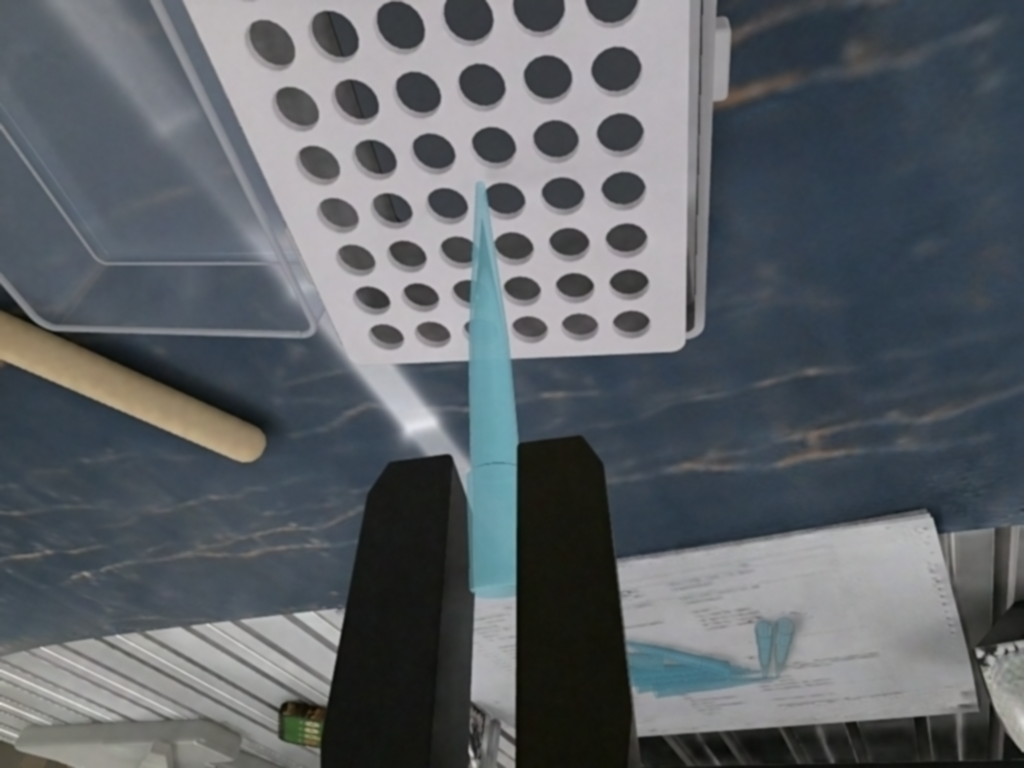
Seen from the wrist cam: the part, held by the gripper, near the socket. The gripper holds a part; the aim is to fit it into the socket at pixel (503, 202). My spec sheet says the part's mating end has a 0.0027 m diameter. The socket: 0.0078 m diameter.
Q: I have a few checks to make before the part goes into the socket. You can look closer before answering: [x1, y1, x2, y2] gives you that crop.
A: [360, 60, 610, 310]
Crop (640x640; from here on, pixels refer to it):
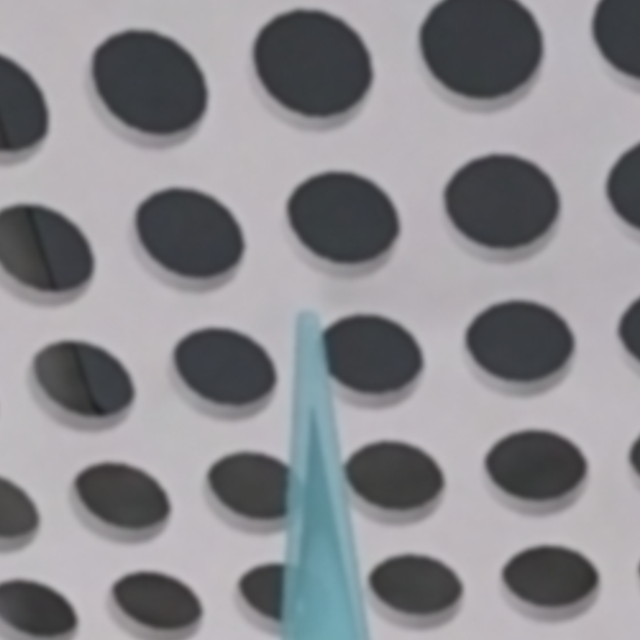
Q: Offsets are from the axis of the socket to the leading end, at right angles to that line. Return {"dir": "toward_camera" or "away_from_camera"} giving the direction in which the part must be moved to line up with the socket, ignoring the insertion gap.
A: {"dir": "away_from_camera"}
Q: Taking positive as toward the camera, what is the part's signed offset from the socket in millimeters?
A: +4 mm
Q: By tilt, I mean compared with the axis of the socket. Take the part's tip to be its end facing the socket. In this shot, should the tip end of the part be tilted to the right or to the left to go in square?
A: It should be tilted to the right.
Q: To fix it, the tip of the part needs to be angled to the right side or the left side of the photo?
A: It needs to be angled to the right side.
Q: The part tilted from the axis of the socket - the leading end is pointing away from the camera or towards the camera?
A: Towards
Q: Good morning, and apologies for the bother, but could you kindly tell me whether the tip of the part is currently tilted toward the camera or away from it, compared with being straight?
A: Toward
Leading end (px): [307, 318]
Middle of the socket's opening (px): [368, 363]
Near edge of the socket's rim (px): [379, 316]
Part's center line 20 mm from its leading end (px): [321, 561]
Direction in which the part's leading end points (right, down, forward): [-0.06, -0.89, 0.45]
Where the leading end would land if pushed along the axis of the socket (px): [311, 302]
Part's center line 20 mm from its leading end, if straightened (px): [264, 501]
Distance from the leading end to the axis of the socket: 6 mm
